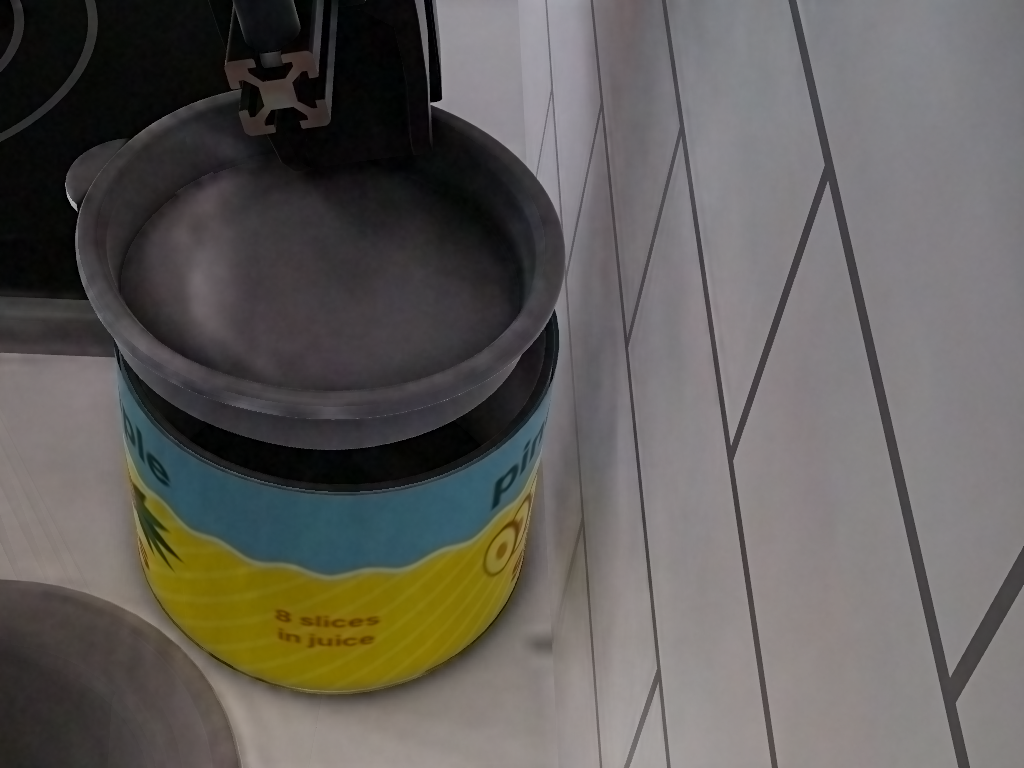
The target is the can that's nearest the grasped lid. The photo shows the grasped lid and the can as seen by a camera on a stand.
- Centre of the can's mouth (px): x=339, y=323
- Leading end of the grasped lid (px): x=322, y=294
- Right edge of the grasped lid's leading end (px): x=532, y=301
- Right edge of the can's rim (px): x=545, y=329
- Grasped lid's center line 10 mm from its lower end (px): x=324, y=241
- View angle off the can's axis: 43°
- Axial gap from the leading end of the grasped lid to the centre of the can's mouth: 9.1 mm
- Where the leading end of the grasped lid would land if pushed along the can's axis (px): x=321, y=337
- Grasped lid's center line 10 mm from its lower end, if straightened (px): x=323, y=242
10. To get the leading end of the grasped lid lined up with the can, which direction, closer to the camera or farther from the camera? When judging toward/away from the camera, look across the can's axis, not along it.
Farther
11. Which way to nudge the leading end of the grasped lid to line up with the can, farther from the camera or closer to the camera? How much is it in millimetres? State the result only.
Farther, 2.9 mm
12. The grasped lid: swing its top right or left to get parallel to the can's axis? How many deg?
Left, 1°
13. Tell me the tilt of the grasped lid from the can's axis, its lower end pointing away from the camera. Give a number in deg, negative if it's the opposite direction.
-2
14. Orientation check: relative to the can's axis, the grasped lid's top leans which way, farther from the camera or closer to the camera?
Farther
